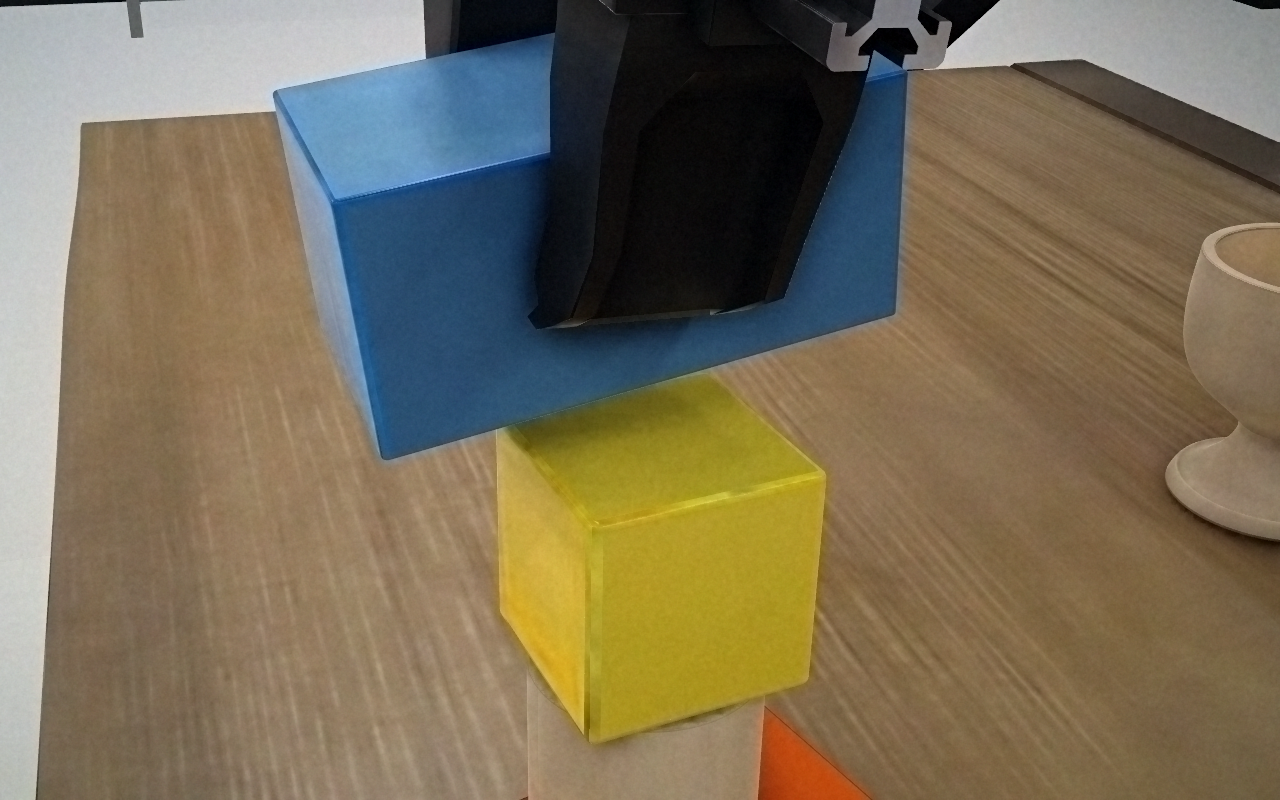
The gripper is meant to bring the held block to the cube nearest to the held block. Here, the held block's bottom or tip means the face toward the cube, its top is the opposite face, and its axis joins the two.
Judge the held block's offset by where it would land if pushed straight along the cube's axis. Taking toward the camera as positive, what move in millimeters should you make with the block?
8.2 mm

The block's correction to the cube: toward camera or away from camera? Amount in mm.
Toward camera, 8.2 mm.

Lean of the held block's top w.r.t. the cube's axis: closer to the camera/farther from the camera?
closer

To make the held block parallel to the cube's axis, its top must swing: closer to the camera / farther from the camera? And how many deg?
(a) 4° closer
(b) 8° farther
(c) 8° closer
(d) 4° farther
b

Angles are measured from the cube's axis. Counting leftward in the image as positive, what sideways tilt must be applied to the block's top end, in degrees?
-5°

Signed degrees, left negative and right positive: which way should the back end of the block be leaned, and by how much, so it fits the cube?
+5°

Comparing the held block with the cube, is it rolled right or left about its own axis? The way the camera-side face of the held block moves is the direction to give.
left

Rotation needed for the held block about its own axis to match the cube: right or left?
right

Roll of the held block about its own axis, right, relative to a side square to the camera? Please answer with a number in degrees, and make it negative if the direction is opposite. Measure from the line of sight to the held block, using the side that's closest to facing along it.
19
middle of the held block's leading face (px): (605, 321)
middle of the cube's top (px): (657, 440)
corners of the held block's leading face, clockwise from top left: (320, 325), (781, 208), (900, 317), (382, 463)
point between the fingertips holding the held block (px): (582, 252)
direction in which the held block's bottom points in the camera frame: [0.06, 0.82, 0.57]
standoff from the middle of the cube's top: 11.2 mm
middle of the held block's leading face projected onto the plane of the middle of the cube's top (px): (604, 407)
